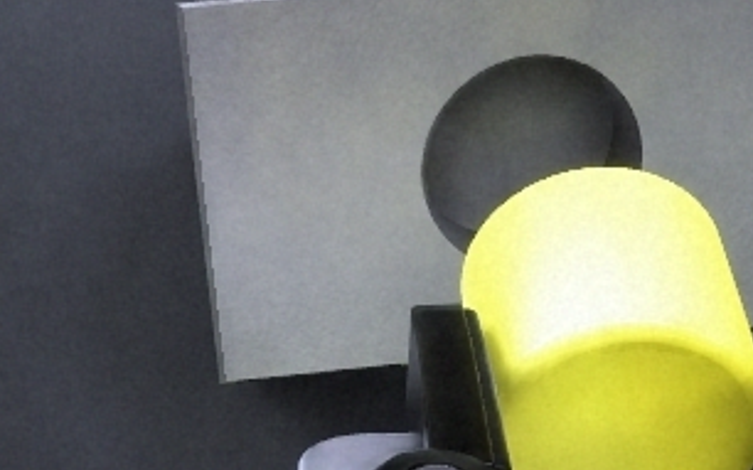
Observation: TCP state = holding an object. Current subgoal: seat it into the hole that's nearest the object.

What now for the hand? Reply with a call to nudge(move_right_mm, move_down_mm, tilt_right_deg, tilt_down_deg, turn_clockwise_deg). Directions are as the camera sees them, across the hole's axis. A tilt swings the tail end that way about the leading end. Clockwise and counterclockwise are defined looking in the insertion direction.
nudge(2.2, -0.4, 5, -15, 0)
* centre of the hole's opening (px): (532, 166)
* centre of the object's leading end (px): (591, 278)
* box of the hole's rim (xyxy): [421, 55, 642, 270]
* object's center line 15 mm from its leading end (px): (607, 356)
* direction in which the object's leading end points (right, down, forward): [0.02, -0.64, 0.76]
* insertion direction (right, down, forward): [-0.06, -0.43, 0.90]
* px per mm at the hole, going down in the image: 6.7
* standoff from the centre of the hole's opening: 46 mm
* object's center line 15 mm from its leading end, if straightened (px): (623, 326)
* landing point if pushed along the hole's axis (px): (517, 169)
